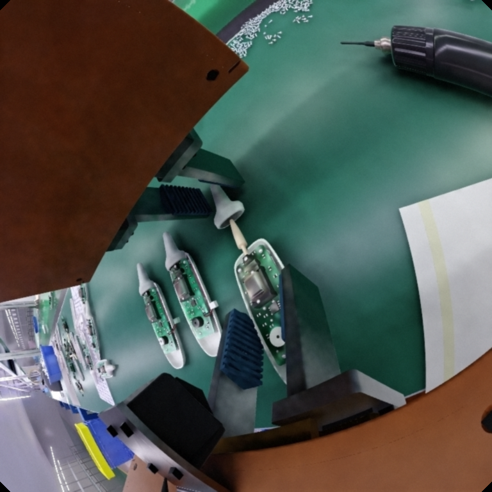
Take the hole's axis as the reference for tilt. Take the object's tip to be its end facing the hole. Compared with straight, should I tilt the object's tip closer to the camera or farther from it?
Closer to the camera.
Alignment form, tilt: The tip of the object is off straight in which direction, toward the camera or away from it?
The tip is off straight by 18° away from the camera.
